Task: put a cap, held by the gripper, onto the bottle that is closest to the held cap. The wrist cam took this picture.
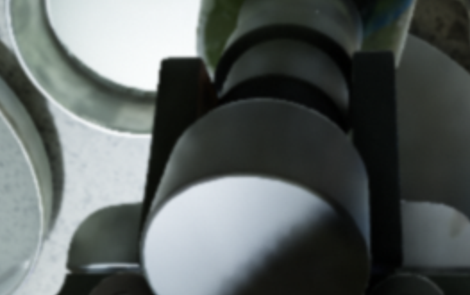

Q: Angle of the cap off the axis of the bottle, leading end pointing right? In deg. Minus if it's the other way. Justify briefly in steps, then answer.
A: Leading end at (268, 180)
10 mm back along its center line: (261, 222)
If it were straight, that would be at (260, 218)
The difference has a component of 1.8 px right
At about 7.13 px/mm, that's 1.8 / 7.13 = 0.3 mm
Its rear end leans asin(0.3 / 10) = 2° that way, so its leading end points left
Answer: -2
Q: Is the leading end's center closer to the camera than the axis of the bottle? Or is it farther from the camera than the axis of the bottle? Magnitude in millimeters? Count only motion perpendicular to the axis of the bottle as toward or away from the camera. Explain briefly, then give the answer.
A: Leading end at (268, 180), bottle at (277, 138)
Gap along the axis ≈ 19.7 mm
Pushed straight on, it lands at (280, 121)
Its miss has a component of 17.3 px closer to the camera
Scale that way ≈ 4.97 px/mm
Offset = 17.3 / 4.97 = 3.5 mm
Answer: closer, 3.5 mm
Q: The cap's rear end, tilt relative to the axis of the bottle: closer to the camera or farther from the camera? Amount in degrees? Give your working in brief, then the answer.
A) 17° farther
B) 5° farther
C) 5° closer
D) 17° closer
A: If it were straight, the cap would be seen about 32° from end-on
It's seen about 37° from end-on
Its rear end leans 37 - 32 = 5° farther from the camera, so its leading end points closer to the camera
Answer: B
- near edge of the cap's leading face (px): (286, 97)
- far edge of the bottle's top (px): (265, 195)
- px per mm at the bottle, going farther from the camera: 4.9
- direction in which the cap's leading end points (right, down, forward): [0.07, -0.49, 0.87]
